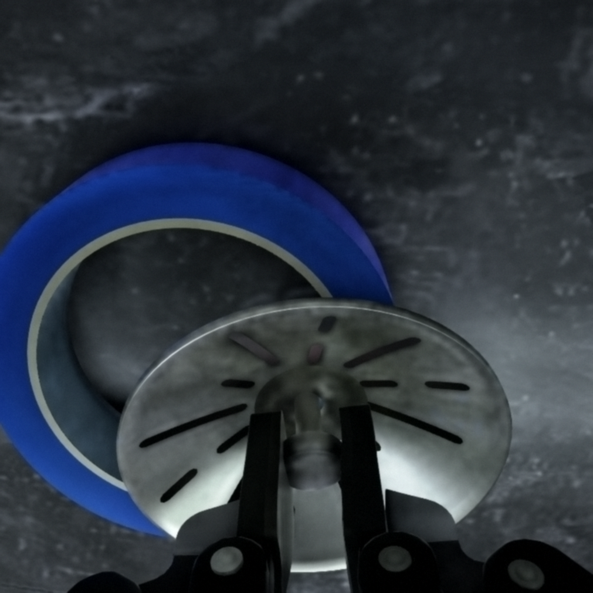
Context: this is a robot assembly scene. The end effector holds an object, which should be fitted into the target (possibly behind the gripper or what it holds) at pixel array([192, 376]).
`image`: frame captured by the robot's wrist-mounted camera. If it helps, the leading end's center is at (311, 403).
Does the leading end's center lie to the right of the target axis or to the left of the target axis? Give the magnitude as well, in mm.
right, 29.5 mm
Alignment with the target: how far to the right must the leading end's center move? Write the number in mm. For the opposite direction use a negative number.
-29.5
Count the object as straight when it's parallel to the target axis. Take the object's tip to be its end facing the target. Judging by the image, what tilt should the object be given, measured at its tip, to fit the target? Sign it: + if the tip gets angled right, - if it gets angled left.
5°
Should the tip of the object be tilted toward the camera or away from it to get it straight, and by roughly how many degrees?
Away from the camera, 12°
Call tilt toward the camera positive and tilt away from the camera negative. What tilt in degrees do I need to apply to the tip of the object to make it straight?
-12°
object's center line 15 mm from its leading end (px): (315, 451)
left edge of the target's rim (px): (35, 355)
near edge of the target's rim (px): (207, 228)
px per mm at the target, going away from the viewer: 3.5
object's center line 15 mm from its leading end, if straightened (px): (312, 440)
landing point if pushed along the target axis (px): (311, 389)
